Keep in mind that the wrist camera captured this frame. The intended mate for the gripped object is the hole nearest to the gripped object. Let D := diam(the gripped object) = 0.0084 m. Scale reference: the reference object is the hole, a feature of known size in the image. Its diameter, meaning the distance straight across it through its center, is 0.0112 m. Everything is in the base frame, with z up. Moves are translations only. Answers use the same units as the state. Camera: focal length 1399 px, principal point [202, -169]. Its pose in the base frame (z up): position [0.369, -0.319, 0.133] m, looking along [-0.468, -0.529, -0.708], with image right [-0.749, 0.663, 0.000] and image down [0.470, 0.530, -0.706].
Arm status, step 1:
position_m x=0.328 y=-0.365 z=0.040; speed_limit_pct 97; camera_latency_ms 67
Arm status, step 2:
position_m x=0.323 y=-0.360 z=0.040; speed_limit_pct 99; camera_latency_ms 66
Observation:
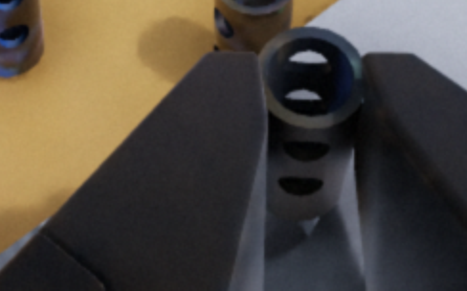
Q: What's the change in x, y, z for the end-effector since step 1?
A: x=-0.005 y=0.005 z=0.000
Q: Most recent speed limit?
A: 99%
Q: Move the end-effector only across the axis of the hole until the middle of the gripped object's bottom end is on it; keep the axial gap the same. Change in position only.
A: x=0.004 y=-0.001 z=0.000
